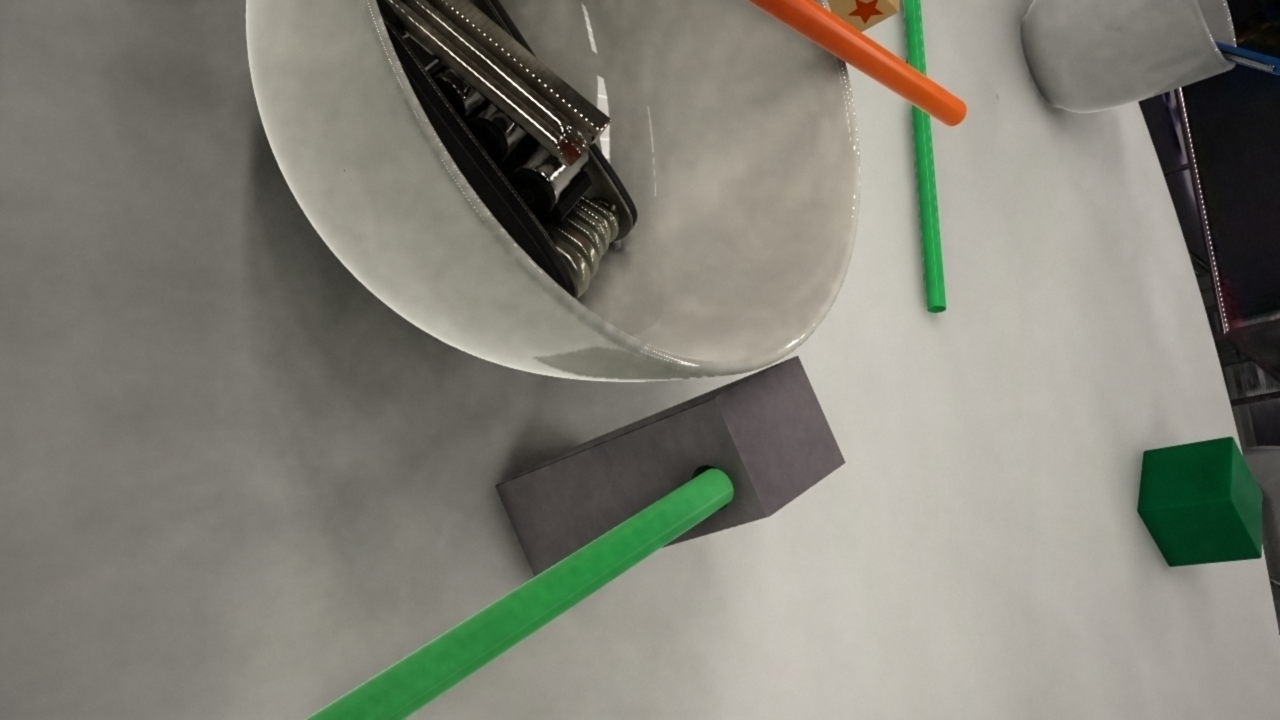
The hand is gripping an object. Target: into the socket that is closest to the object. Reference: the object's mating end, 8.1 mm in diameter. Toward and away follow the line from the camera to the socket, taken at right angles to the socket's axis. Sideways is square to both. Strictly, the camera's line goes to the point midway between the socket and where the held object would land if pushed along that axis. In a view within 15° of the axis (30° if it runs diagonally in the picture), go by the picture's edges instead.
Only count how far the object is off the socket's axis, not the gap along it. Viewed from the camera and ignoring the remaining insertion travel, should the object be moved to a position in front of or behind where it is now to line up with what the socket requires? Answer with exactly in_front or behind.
behind

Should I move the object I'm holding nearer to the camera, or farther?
I should move it farther.

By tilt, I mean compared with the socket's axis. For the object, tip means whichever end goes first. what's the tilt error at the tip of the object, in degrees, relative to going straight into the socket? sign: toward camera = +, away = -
+6°

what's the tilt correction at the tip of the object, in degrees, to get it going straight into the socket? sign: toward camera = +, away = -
-6°

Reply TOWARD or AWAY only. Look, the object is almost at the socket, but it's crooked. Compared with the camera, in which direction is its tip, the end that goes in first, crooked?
TOWARD
